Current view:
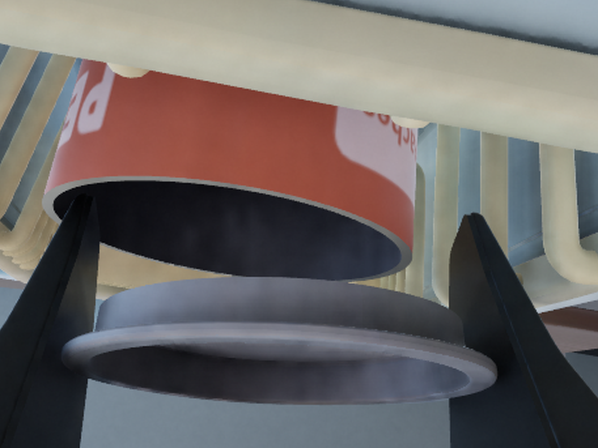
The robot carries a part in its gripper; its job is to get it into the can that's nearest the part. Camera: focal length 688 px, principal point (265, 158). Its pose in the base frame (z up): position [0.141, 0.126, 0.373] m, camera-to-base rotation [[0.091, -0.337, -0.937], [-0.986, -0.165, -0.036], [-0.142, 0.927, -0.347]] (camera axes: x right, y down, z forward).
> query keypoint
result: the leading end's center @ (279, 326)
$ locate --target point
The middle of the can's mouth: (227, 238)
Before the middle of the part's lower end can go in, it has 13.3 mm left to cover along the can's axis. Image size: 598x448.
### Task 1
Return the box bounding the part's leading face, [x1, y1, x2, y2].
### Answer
[98, 275, 462, 358]

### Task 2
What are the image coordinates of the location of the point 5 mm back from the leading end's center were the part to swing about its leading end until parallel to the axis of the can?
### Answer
(274, 357)

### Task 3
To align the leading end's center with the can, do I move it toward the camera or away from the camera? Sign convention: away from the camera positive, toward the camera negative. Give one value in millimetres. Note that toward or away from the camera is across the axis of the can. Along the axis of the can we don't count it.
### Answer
+1

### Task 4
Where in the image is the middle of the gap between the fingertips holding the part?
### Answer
(285, 225)

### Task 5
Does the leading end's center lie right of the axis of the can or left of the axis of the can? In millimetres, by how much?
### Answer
right, 11 mm

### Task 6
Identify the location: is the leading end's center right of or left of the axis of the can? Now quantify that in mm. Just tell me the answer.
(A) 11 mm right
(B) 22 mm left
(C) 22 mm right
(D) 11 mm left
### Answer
A

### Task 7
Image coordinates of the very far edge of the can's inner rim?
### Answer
(228, 271)

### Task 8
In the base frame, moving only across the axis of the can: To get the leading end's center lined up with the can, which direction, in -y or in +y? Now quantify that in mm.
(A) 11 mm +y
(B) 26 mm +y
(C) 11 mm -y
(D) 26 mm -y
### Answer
A

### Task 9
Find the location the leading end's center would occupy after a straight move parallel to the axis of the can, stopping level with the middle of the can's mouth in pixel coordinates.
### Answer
(289, 246)

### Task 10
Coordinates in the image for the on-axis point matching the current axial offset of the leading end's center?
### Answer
(214, 316)

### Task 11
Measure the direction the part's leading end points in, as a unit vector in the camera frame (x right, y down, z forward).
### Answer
[0.04, -0.90, 0.44]

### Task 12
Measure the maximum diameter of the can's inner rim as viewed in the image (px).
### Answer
352 px

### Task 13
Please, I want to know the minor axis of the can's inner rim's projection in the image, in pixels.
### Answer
84 px

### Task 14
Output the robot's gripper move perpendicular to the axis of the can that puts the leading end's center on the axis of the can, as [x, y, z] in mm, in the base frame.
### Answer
[-1.3, 10.6, 0.0]

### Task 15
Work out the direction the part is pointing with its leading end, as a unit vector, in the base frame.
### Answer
[-0.10, 0.09, -0.99]

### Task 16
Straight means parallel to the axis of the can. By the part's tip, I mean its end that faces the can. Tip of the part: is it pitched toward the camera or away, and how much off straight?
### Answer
Away, 6°

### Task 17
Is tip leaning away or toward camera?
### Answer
away

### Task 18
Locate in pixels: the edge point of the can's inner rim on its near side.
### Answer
(226, 185)
